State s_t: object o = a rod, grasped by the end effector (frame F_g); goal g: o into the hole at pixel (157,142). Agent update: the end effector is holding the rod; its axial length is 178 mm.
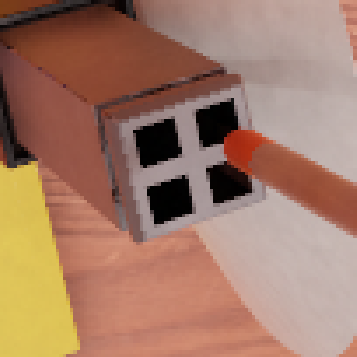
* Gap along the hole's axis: 17.0 mm
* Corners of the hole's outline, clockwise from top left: [132, 129], [174, 116], [183, 155], [141, 168]
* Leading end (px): [232, 141]
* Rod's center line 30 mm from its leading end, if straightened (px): [305, 194]
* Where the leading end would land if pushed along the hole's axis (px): [197, 116]
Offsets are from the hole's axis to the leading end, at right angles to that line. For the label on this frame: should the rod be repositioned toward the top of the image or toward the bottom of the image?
Bottom
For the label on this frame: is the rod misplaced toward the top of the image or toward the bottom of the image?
Top
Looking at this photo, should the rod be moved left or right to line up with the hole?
It should be moved left.
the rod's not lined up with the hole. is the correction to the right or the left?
to the left
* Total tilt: 3°
